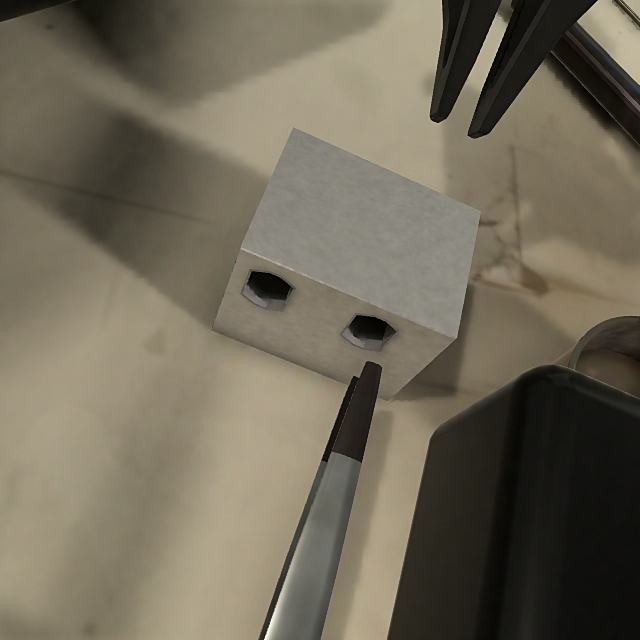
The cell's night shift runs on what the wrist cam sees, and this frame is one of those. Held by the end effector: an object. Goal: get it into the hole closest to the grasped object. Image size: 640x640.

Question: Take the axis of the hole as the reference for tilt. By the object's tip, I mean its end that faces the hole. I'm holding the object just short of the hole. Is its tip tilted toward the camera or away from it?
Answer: Toward the camera.

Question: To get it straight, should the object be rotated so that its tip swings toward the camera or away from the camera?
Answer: Away from the camera

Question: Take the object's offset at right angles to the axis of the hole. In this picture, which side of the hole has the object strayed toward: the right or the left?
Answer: It has strayed toward the right.

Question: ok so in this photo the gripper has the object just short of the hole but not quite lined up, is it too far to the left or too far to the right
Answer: too far to the right

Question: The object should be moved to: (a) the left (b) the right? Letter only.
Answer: a
